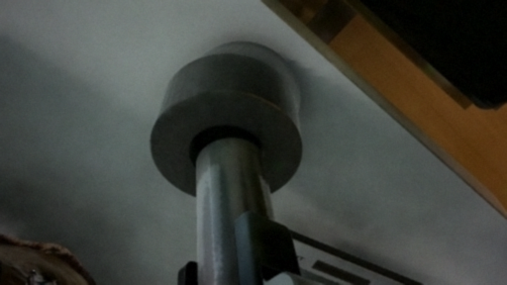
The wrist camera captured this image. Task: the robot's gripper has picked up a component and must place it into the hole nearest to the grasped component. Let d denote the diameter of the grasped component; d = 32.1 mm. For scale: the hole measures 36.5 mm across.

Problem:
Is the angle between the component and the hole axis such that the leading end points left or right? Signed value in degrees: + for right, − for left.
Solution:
-7

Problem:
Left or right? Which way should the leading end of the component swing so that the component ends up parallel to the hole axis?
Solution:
right

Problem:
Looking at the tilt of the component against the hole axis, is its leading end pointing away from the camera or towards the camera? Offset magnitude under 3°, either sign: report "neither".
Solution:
neither

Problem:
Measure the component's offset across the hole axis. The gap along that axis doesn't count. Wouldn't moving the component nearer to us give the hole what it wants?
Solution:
Yes
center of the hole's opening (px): (226, 154)
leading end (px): (230, 162)
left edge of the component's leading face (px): (196, 162)
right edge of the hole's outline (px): (263, 157)
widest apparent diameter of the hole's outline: 75 px
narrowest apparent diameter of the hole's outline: 55 px
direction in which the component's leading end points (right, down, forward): [-0.12, -0.66, 0.74]
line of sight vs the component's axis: 44°
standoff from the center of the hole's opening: 3.9 mm
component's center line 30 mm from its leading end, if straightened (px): (226, 211)
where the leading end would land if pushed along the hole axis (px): (230, 156)
